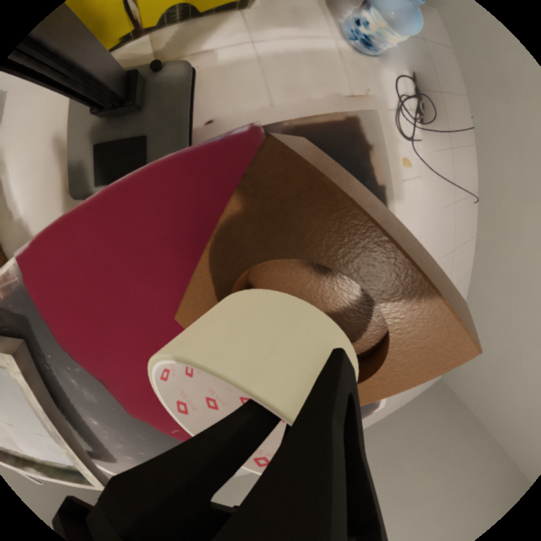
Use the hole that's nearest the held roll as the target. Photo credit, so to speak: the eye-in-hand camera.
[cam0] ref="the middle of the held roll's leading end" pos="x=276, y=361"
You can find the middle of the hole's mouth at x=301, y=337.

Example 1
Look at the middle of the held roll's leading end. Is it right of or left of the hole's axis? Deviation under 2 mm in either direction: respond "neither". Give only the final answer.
left
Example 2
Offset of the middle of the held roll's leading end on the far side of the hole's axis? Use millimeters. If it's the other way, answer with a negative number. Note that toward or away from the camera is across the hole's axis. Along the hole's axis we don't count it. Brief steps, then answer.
Leading end at x=276, y=361, hole at x=301, y=337
Gap along the axis ≈ 13.1 mm
Pushed straight in, it lands at x=286, y=344
Its miss has a component of 13.7 px farther from the camera
Scale that way ≈ 1.18 px/mm
Offset = 13.7 / 1.18 = 11.6 mm
Answer: 11.6
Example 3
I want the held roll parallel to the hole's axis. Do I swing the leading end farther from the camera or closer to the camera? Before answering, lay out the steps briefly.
If it were straight, the held roll would be seen about 57° from end-on
It's seen about 50° from end-on
Its rear end leans 57 - 50 = 7° closer to the camera, so its leading end points farther from the camera
Answer: closer
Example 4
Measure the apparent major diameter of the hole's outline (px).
168
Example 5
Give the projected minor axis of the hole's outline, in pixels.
119
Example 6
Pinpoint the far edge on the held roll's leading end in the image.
x=256, y=396
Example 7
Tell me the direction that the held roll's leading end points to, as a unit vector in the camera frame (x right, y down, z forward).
[0.42, -0.36, 0.83]
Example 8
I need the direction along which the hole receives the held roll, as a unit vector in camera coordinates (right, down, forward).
[0.44, -0.46, 0.77]
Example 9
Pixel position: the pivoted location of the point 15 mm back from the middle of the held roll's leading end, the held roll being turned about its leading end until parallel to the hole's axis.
x=263, y=383
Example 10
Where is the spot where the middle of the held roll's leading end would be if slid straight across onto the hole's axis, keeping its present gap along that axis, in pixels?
x=292, y=355
